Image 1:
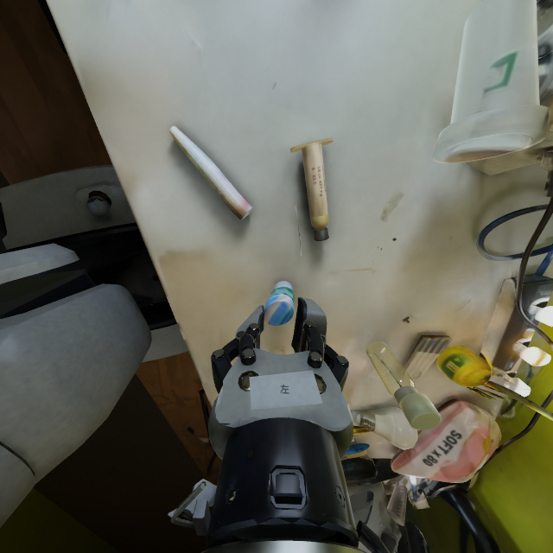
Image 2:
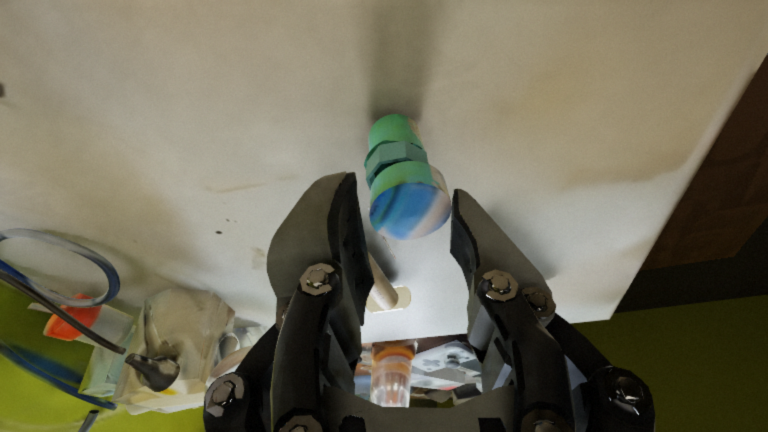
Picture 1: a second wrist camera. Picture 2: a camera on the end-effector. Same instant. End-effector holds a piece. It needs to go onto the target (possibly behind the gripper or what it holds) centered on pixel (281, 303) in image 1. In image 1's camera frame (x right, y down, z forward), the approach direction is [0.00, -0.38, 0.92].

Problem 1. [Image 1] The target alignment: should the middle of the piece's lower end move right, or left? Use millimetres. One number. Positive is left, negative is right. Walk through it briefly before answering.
Leading end at [278, 306], target at [281, 303]
Gap along the axis ≈ 5.3 mm
Pushed straight on, it lands at [278, 303]
Its miss has a component of 2.9 px left
Scale that way ≈ 0.89 px/mm
Offset = 2.9 / 0.89 = 3.3 mm
Answer: -3.3
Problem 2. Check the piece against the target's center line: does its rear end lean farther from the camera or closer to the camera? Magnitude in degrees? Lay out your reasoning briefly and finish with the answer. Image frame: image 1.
If it were straight, the piece would be seen about 31° from end-on
It's seen about 36° from end-on
Its rear end leans 36 - 31 = 5° farther from the camera, so its leading end points closer to the camera
Answer: farther, 5°
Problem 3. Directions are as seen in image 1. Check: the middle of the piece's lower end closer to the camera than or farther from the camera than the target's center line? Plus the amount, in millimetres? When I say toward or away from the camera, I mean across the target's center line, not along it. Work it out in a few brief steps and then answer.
Image 1: leading end at [278, 306], target at [281, 303]
Image 2: leading end at [407, 192], target at [399, 183]
Let g be the gap along the axis, d the offset away from image 1's camera, and s the offset to the right in image 1
s ≈ -3.3 mm
In image 1 it looks 2.2 mm out along the axis: 0.51 g + 0.86 d + 0.01 s = 2.2
In image 2 it looks 3.8 mm out along the axis: 0.71 g - 0.7 d + 0.08 s = 3.8
Solving: g = 5.2 mm, d = -0.5 mm
Answer: closer, 0.5 mm
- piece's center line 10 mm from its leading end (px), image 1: [279, 311]
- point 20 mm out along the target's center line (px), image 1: [282, 313]
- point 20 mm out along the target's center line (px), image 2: [400, 220]
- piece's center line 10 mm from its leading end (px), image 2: [408, 209]
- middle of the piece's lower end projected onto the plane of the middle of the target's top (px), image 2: [406, 183]
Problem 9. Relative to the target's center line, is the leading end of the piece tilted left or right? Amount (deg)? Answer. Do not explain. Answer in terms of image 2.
right, 1°
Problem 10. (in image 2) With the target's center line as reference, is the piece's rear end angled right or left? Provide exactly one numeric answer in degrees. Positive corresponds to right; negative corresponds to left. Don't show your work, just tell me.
-1
